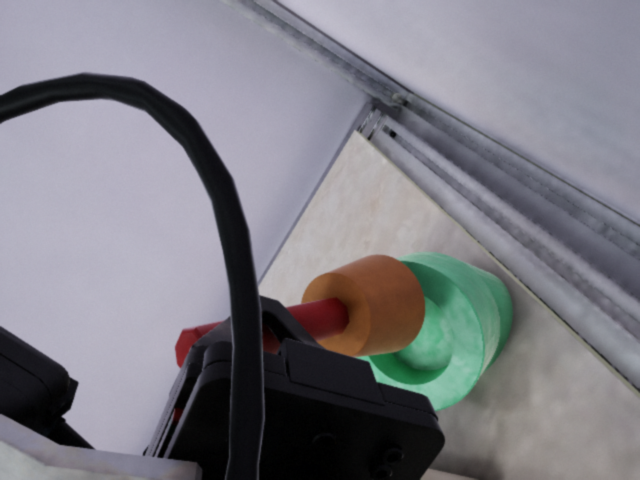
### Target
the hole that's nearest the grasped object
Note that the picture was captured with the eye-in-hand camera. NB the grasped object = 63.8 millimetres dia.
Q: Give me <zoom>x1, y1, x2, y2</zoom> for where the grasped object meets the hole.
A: <zoom>190, 90, 510, 410</zoom>
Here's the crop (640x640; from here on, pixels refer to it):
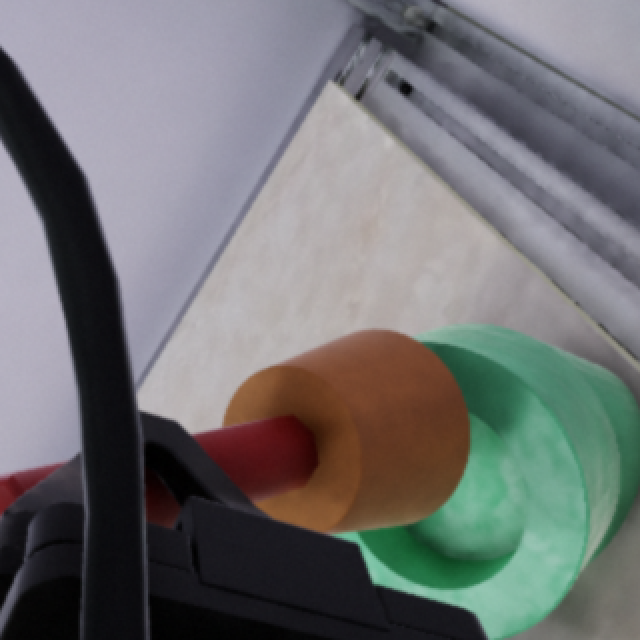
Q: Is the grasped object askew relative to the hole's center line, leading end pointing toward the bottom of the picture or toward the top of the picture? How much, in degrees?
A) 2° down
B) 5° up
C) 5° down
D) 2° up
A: C
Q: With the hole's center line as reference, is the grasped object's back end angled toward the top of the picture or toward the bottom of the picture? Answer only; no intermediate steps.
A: Up
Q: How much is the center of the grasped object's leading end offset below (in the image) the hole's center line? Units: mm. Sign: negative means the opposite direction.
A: -28.4
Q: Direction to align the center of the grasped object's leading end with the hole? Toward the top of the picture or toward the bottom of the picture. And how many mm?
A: Down, 28.4 mm
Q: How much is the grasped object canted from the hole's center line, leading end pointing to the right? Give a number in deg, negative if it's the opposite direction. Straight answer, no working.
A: +5
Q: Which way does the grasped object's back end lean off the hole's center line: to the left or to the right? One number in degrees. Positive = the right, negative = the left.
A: -5
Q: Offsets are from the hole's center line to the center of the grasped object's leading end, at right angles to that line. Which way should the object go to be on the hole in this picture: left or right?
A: right
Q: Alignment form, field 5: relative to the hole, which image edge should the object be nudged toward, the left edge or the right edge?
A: Right edge
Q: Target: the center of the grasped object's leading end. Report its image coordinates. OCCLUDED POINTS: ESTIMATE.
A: (378, 427)
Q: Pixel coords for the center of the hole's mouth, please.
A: (429, 494)
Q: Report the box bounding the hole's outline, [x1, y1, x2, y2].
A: [342, 398, 526, 589]
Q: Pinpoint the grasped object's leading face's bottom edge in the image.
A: (373, 523)
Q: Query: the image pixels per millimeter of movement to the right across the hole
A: 2.8
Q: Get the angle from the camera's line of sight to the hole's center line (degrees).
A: 28°
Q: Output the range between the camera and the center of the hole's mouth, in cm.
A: 32.8 cm
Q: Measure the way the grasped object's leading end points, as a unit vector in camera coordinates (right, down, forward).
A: [0.59, -0.02, 0.80]
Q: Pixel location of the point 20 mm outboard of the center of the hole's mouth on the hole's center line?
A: (406, 511)
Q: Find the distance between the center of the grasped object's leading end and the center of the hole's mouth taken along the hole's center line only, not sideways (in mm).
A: 24.9 mm
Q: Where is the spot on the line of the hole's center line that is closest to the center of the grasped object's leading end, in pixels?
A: (400, 516)
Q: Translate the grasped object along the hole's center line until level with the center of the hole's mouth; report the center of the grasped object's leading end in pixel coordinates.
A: (408, 411)
